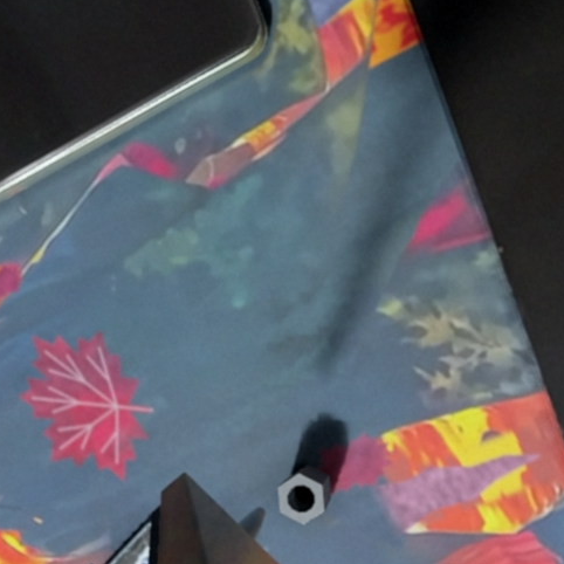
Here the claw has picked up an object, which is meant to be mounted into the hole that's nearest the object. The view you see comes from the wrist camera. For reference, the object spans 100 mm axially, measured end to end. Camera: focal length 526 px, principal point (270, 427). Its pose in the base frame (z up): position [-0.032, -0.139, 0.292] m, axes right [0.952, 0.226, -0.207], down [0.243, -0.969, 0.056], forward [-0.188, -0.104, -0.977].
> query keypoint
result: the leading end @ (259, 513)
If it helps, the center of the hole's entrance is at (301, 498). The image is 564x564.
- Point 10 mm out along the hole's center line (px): (296, 505)
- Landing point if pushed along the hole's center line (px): (275, 497)

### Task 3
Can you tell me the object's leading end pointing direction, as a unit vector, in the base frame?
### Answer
[-0.10, -0.09, -0.99]

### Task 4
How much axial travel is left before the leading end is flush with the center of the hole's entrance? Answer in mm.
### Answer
Can't tell exactly when looking along the axis: probably 16 to 34 mm. A side view would help.
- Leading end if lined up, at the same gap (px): (288, 514)

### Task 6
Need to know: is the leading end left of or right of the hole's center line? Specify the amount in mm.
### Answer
Left, 8.4 mm

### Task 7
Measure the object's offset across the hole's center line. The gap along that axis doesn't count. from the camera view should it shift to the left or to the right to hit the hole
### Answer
to the right

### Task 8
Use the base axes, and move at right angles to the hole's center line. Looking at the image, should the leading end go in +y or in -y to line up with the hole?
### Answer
+y

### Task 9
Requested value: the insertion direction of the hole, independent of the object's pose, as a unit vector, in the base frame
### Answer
[0.00, 0.00, -1.00]

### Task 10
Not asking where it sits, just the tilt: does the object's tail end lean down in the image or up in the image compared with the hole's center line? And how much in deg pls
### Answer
Up, 4°

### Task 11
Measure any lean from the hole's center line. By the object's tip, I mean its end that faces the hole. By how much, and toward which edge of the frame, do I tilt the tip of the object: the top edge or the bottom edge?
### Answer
4° toward the top edge

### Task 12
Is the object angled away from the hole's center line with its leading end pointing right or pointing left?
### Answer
Left

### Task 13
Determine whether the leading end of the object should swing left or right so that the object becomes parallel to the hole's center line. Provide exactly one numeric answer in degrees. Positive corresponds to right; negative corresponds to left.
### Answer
7
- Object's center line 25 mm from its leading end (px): (247, 529)
